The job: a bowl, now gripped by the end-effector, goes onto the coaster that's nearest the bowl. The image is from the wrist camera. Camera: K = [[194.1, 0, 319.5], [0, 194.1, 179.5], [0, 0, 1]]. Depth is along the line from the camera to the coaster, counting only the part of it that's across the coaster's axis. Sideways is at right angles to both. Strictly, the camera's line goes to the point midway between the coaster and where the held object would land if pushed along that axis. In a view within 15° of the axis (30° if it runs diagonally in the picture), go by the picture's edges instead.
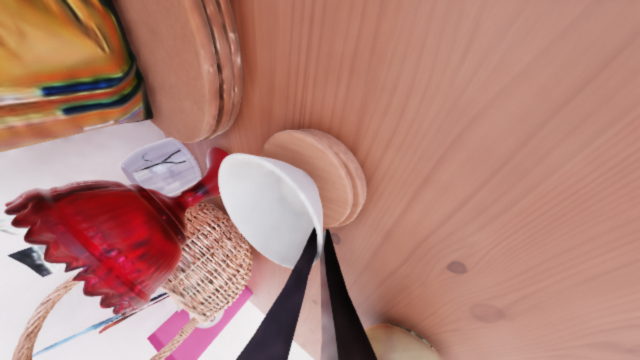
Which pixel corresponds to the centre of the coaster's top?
[300, 185]
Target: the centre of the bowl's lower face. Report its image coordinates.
[297, 189]
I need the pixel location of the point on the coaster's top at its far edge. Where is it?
[279, 203]
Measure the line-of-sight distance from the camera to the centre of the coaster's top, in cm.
15.7 cm
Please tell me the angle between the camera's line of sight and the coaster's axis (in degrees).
52
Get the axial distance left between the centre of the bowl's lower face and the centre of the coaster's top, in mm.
3.3
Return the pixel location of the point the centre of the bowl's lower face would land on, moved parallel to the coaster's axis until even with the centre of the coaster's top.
[300, 187]
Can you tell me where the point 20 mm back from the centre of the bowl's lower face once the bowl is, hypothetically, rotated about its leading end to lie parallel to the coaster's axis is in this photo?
[281, 204]
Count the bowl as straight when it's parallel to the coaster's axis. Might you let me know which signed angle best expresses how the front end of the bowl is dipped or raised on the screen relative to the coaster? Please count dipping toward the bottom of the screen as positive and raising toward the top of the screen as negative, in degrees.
+2°
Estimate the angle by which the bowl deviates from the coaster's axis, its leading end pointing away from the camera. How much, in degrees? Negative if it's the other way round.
4
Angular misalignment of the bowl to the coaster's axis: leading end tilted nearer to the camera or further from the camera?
further
